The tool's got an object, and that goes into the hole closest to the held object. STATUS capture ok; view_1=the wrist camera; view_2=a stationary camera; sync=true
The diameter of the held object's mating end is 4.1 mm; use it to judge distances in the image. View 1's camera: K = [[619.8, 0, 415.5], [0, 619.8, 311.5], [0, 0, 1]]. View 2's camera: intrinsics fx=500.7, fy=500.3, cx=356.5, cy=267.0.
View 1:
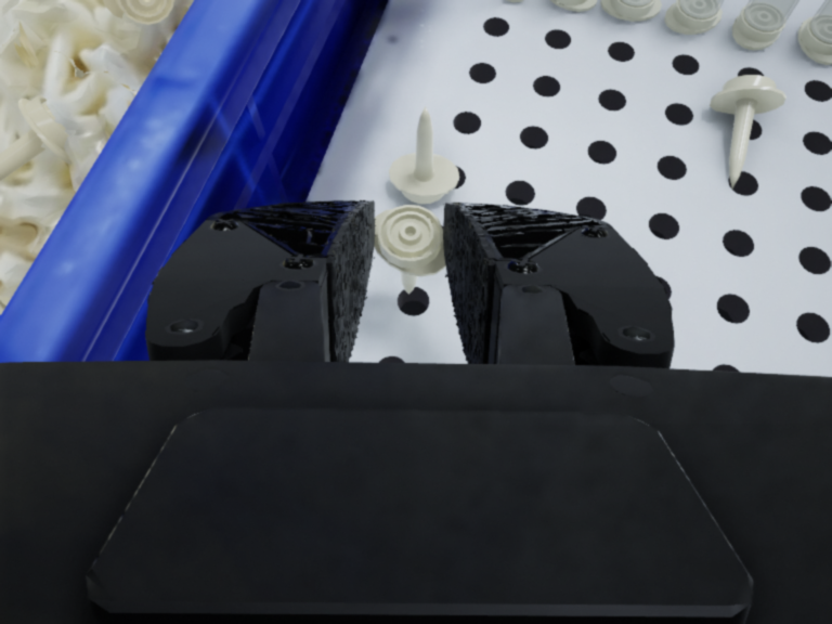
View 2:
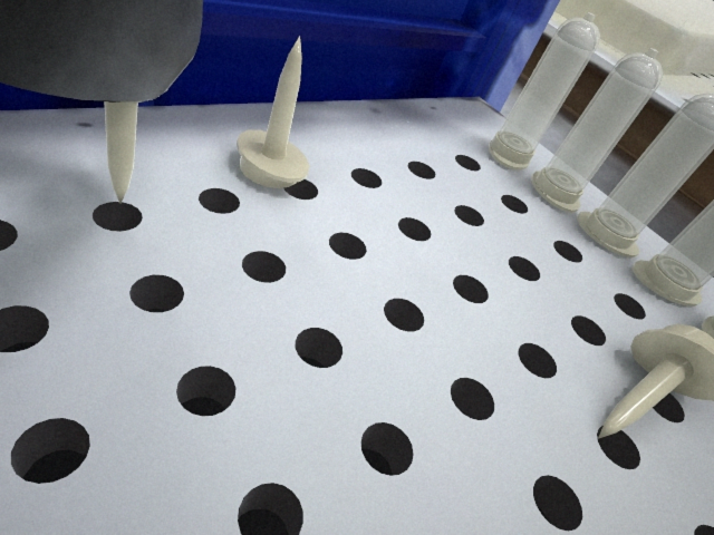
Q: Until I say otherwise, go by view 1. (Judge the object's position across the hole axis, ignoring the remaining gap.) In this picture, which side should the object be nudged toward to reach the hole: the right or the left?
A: It should be nudged toward the right.
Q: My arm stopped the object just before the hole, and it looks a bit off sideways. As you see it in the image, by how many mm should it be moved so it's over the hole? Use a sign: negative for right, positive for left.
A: -1.5 mm
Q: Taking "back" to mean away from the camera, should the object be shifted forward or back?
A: forward
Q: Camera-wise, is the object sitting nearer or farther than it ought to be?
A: farther
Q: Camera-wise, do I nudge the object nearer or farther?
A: nearer
